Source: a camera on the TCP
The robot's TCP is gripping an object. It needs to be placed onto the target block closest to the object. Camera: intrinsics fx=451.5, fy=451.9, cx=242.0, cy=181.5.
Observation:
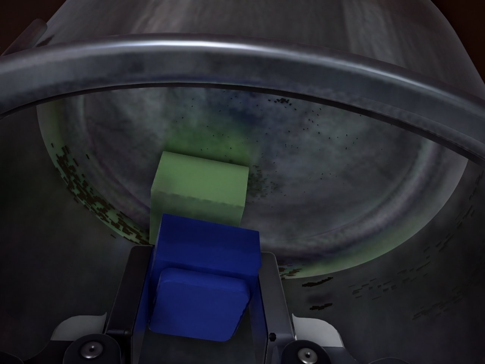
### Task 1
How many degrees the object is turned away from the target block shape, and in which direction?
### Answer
6° clockwise

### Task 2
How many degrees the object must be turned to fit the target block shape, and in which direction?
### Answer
6° counterclockwise

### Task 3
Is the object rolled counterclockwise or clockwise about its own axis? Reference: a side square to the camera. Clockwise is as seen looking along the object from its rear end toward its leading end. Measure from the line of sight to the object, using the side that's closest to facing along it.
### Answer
clockwise

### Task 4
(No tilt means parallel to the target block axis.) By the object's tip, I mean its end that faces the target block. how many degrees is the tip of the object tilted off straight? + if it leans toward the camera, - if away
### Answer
-8°

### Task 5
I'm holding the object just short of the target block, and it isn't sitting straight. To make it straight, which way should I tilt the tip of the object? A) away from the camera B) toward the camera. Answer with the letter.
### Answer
B

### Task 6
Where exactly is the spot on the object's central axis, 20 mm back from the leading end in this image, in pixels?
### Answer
(198, 303)

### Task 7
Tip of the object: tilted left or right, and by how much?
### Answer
Left by 5°

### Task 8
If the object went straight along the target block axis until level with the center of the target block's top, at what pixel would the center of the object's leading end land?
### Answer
(205, 228)

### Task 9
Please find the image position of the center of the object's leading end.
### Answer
(201, 254)

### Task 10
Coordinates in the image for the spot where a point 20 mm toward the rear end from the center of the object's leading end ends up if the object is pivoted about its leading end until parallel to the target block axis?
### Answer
(191, 307)

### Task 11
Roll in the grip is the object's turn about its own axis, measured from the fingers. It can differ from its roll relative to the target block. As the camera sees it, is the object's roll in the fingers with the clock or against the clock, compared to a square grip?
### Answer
with the clock

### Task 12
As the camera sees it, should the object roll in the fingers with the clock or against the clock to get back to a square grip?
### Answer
against the clock

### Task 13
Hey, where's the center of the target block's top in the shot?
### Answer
(193, 226)

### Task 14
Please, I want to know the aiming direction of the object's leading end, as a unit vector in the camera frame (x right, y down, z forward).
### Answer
[-0.02, -0.63, 0.78]

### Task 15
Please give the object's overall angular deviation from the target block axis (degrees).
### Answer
9 deg

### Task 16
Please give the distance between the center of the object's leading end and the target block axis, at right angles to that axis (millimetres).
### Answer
4.4 mm
